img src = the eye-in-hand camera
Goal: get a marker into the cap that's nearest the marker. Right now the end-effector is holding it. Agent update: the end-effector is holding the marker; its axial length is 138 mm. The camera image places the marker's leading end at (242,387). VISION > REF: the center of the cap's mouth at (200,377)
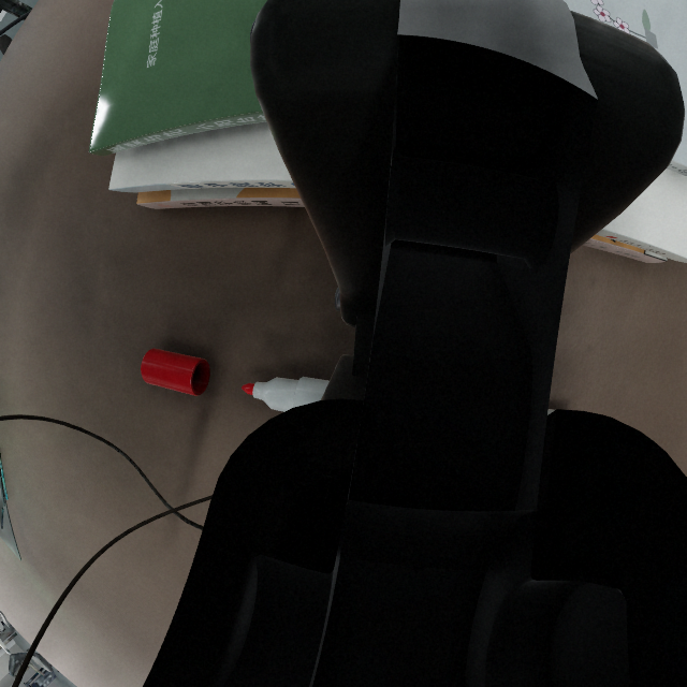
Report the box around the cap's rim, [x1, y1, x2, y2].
[192, 362, 208, 393]
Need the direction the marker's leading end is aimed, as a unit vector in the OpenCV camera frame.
[-0.98, -0.13, 0.14]
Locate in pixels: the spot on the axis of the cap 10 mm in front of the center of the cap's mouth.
(220,381)
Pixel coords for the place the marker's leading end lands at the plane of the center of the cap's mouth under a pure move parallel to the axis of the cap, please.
(196,377)
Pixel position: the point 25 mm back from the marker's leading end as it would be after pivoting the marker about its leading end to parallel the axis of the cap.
(300,399)
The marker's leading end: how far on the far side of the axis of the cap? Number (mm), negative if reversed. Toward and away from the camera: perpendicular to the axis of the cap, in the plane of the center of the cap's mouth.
-3.6
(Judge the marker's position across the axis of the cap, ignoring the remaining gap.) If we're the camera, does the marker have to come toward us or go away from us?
away from us
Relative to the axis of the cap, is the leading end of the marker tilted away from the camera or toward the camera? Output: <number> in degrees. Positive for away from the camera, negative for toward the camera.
0
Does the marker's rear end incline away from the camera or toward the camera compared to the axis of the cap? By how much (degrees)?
0°
